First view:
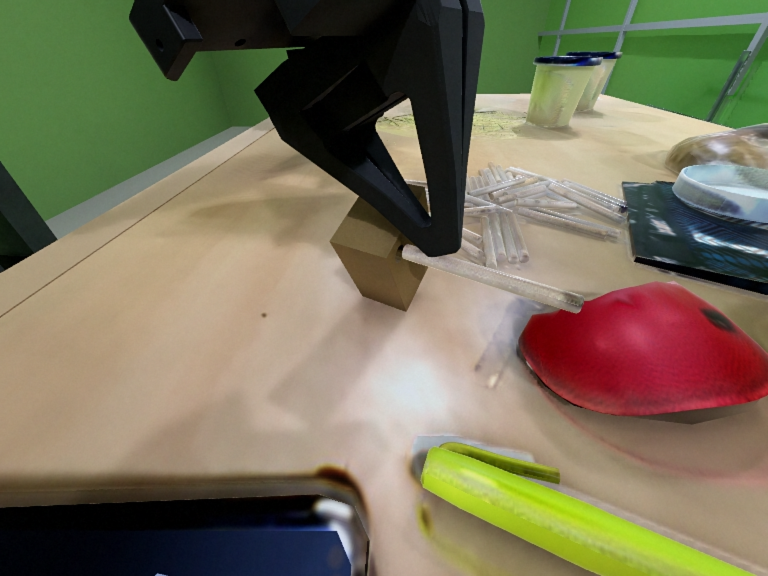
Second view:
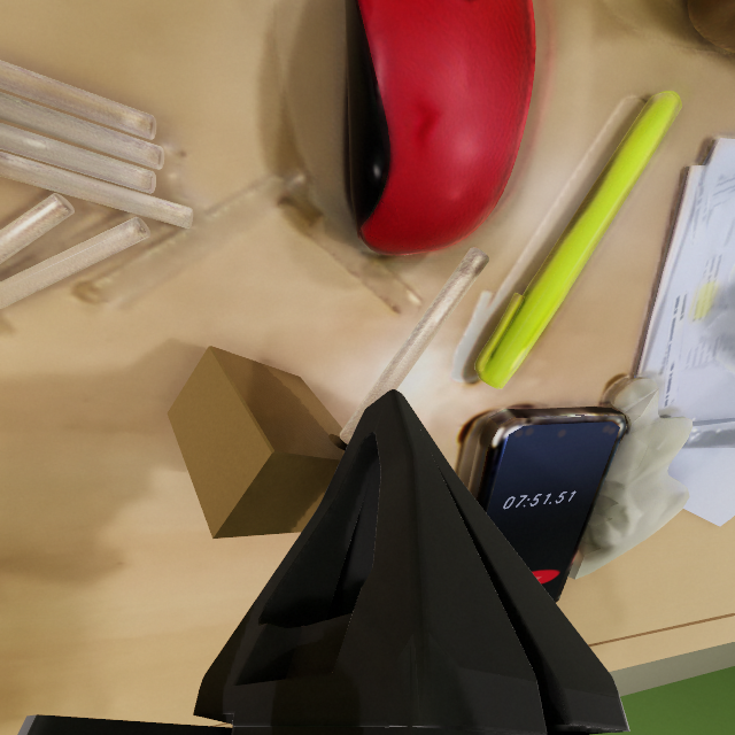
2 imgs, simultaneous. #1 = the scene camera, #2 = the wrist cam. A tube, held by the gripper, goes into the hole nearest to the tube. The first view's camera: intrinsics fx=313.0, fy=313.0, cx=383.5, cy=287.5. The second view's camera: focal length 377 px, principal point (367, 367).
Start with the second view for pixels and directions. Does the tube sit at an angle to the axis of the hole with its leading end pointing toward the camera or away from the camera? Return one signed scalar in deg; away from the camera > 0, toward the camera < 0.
-1
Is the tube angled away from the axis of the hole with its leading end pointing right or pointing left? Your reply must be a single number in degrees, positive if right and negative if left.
+1
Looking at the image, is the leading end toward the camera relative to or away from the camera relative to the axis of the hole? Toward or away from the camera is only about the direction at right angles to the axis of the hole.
Toward
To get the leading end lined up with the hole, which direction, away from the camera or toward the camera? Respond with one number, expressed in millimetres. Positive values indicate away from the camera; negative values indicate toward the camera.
+2.0
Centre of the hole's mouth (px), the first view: (399, 253)
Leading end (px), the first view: (404, 251)
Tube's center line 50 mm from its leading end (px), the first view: (518, 286)
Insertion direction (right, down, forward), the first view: [-0.87, -0.30, 0.39]
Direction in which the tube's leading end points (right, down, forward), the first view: [-0.87, -0.32, 0.38]
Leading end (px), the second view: (347, 440)
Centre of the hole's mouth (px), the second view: (339, 442)
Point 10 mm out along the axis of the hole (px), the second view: (356, 419)
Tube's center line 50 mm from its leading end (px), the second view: (437, 313)
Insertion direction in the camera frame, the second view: [-0.57, 0.80, 0.16]
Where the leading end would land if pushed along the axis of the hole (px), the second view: (342, 447)
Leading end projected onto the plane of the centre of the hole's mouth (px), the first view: (399, 249)
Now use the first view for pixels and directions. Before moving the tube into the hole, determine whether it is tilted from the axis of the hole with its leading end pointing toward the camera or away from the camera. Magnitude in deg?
Toward, 1°
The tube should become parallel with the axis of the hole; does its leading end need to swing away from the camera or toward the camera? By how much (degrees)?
Away, 1°
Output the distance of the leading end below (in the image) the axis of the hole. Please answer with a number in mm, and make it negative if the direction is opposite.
-1.8
